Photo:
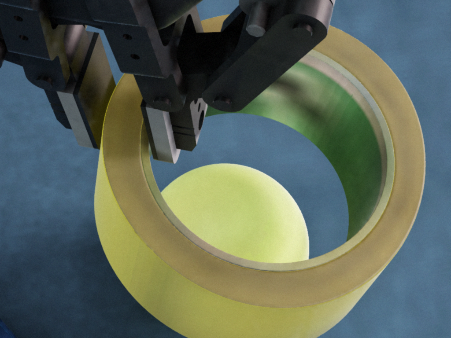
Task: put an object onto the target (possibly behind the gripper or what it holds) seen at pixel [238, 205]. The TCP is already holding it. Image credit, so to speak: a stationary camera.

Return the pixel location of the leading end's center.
(244, 208)
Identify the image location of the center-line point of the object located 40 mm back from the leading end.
(264, 160)
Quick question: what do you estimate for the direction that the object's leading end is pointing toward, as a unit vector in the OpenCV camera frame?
[-0.15, 0.41, 0.90]
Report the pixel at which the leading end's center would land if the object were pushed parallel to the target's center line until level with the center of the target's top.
(238, 224)
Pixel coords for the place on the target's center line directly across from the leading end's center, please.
(243, 189)
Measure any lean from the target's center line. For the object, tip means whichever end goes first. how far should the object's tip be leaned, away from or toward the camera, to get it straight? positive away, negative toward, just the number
-8°
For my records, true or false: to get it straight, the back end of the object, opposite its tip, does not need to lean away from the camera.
False
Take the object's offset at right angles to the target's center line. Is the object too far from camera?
No
